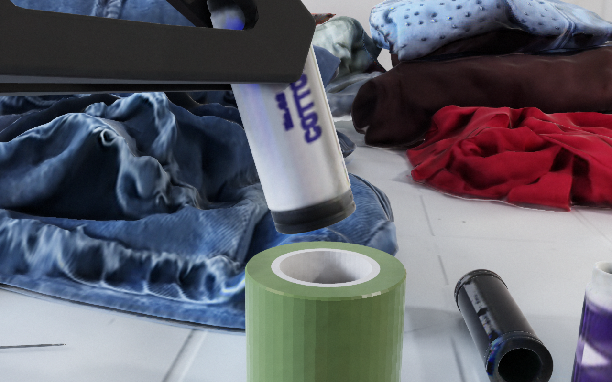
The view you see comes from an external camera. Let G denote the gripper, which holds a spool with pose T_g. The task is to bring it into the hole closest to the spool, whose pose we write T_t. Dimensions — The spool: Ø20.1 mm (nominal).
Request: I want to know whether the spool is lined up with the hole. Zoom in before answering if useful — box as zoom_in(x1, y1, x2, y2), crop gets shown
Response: zoom_in(180, 10, 490, 320)
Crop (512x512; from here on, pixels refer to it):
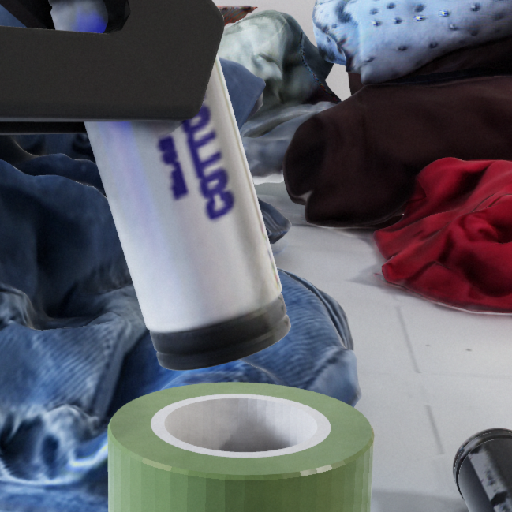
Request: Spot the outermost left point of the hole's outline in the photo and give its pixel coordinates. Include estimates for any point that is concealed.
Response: (164, 421)
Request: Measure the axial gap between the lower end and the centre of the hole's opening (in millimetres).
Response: 13.0 mm
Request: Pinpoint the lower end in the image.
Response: (225, 345)
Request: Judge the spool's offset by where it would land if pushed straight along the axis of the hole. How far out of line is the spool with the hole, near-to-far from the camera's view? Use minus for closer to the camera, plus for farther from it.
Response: -2.8 mm
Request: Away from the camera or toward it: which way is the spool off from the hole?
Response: toward
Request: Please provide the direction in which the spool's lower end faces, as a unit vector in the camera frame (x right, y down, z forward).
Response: [0.27, 0.94, 0.21]
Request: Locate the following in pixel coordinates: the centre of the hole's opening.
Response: (240, 423)
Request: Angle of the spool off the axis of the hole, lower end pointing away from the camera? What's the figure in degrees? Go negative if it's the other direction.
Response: -1
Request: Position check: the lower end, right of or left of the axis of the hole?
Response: Left
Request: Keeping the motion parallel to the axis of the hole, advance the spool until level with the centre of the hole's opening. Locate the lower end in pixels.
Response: (223, 429)
